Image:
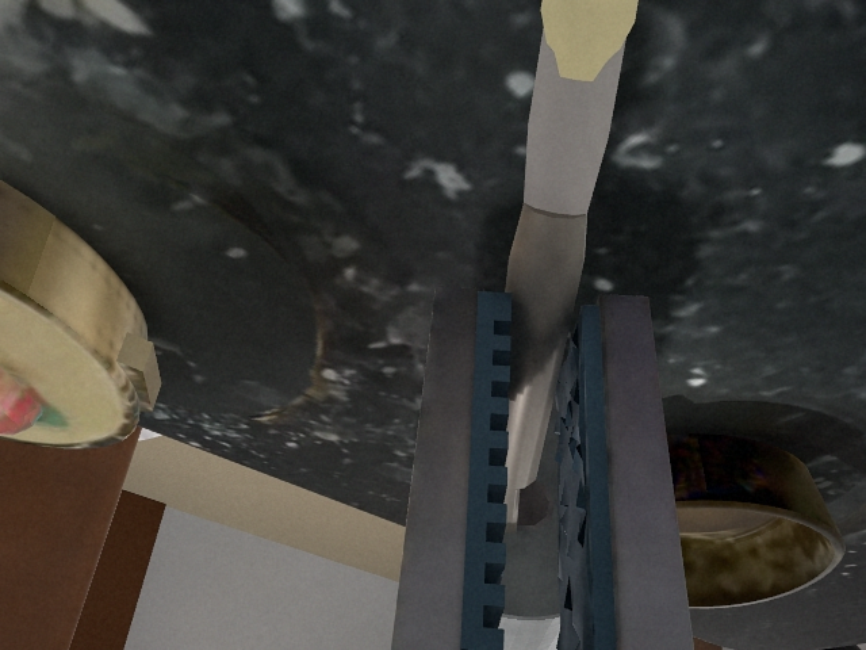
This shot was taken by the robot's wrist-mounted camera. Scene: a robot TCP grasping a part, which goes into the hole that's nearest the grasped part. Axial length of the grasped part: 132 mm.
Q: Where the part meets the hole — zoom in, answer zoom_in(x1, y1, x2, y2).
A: zoom_in(370, 440, 570, 640)
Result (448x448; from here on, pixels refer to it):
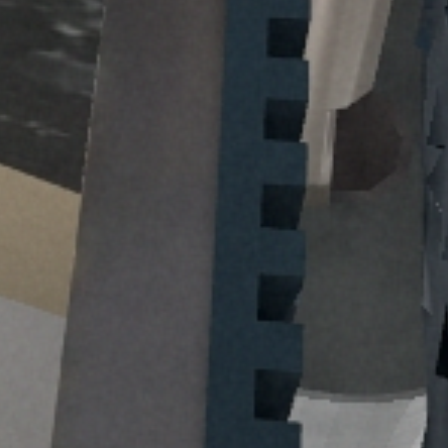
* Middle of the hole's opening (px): [342, 139]
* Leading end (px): [295, 197]
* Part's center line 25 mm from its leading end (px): [320, 47]
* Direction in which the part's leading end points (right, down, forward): [-0.01, 0.64, 0.76]
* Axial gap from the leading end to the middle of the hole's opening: 0.0035 m
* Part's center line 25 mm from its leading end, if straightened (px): [326, 71]
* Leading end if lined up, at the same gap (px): [347, 123]
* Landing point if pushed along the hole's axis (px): [291, 212]
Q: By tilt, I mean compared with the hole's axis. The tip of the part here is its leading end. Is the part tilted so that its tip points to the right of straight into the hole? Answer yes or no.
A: yes
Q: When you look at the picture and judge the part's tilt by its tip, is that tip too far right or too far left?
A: The tip is too far right.
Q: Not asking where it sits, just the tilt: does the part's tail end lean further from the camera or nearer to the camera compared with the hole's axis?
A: Further
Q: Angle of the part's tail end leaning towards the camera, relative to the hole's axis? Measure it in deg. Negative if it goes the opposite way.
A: -4
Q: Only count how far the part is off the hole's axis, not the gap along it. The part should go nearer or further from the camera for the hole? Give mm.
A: Further, 7.8 mm.
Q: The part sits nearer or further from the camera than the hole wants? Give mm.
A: Nearer, 7.8 mm.
